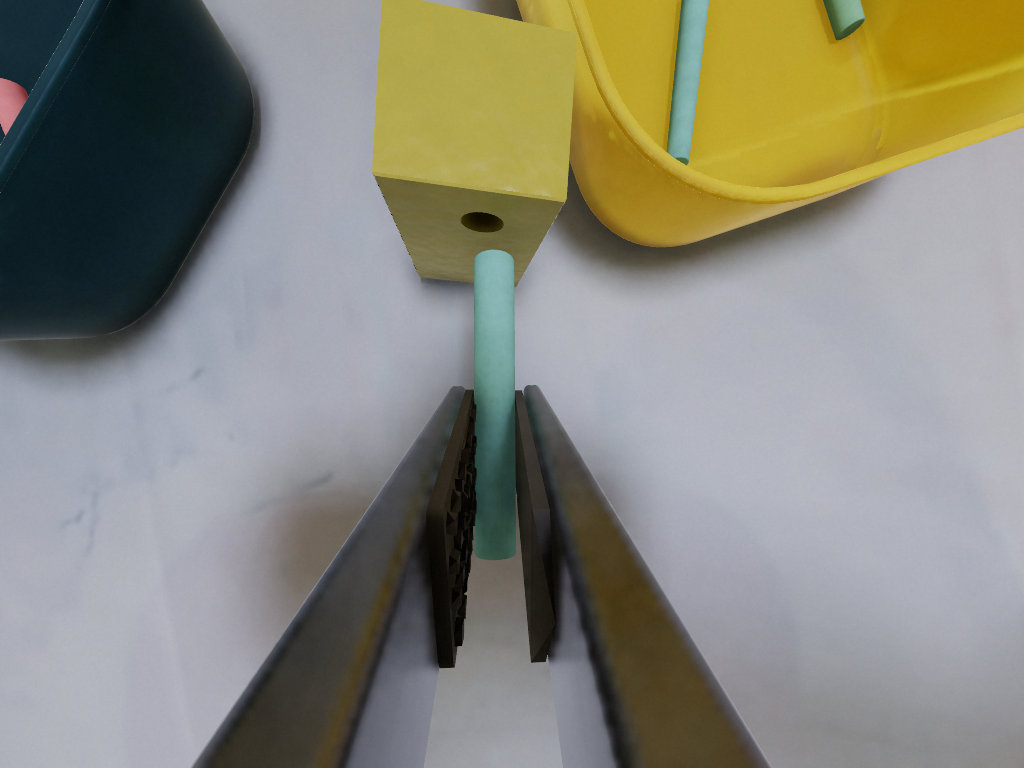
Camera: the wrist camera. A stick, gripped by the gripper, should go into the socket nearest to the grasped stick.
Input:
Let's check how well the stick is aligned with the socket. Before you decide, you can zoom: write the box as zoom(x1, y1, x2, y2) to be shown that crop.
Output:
zoom(360, 170, 630, 440)
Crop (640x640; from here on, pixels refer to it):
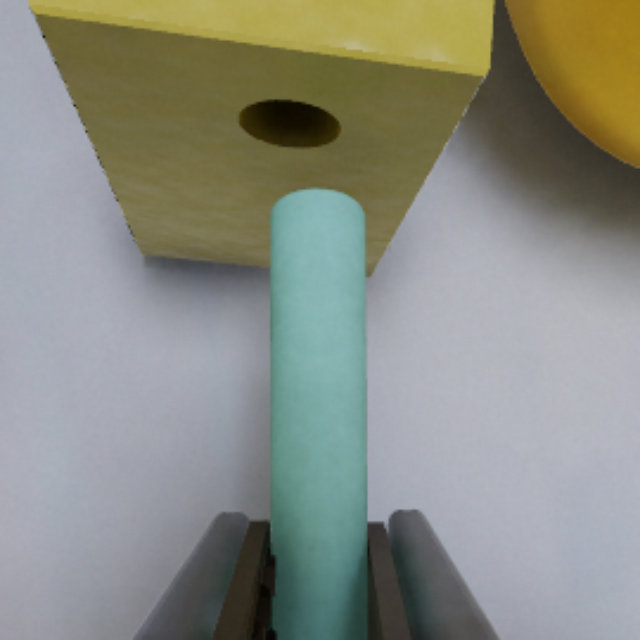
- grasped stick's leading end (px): (317, 214)
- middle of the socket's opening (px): (289, 125)
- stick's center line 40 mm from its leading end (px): (319, 564)
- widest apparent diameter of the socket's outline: 103 px
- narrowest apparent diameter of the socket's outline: 47 px
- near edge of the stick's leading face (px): (319, 186)
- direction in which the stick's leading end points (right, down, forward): [-0.02, -0.98, 0.21]
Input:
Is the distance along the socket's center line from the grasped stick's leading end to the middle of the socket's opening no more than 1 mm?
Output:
no
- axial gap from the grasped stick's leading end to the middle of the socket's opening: 9.0 mm
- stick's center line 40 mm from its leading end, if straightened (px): (296, 566)
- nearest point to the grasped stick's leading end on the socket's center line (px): (284, 206)
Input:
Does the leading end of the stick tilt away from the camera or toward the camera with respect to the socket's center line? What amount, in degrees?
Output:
away, 13°
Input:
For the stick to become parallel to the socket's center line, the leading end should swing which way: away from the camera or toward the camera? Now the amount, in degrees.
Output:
toward, 13°
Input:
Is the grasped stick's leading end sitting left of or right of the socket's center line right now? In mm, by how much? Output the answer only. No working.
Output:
right, 3.7 mm
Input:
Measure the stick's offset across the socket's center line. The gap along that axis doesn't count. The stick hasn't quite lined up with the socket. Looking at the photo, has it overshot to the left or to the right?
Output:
It has overshot to the right.
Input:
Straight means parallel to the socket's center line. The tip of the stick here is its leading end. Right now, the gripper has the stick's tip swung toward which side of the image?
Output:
Left
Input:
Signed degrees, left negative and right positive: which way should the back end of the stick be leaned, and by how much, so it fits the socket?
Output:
-3°
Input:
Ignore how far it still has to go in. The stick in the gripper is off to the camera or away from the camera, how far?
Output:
Away from the camera, 1.6 mm.
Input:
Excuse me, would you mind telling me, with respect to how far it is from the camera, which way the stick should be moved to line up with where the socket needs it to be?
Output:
Nearer the camera
